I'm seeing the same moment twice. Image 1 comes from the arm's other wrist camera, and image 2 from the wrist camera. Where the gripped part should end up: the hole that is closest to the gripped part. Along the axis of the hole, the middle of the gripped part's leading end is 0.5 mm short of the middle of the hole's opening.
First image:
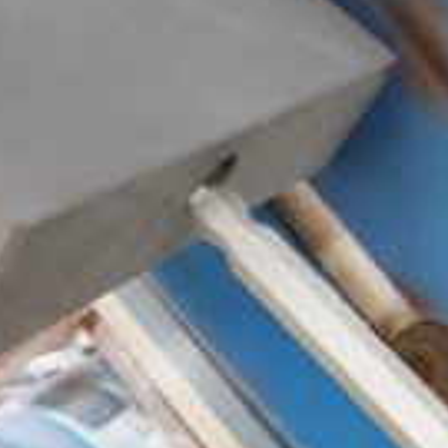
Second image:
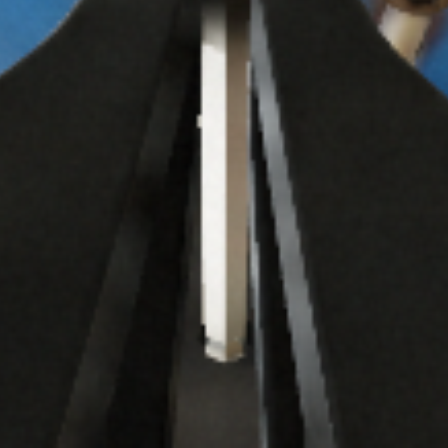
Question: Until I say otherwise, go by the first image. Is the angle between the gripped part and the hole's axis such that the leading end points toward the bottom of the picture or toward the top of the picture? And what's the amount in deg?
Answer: up, 4.5°
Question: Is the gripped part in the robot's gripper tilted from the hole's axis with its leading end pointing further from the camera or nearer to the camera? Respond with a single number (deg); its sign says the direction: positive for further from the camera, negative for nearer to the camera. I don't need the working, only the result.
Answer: +7.3
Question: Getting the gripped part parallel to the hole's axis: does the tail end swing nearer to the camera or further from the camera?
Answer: further
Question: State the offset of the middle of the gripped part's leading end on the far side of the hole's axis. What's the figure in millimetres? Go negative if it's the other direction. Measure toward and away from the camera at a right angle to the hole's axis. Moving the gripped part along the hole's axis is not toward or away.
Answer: -2.8
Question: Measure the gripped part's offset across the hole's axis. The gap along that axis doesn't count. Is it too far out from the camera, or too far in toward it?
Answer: Too far in toward the camera, 2.8 mm.
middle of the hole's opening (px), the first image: (214, 181)
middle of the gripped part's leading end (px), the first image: (199, 195)
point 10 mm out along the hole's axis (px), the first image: (289, 246)
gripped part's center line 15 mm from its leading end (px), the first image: (304, 304)
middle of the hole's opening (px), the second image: (225, 332)
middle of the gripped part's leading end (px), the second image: (225, 350)
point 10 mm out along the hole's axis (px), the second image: (225, 289)
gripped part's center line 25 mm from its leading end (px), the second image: (225, 260)
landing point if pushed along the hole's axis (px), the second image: (225, 352)
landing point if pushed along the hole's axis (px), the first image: (195, 191)
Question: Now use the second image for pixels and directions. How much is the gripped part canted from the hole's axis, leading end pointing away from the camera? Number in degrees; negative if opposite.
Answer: +8.5
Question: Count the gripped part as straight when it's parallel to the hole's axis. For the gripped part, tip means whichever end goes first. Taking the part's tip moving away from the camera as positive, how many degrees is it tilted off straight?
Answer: 8.5°
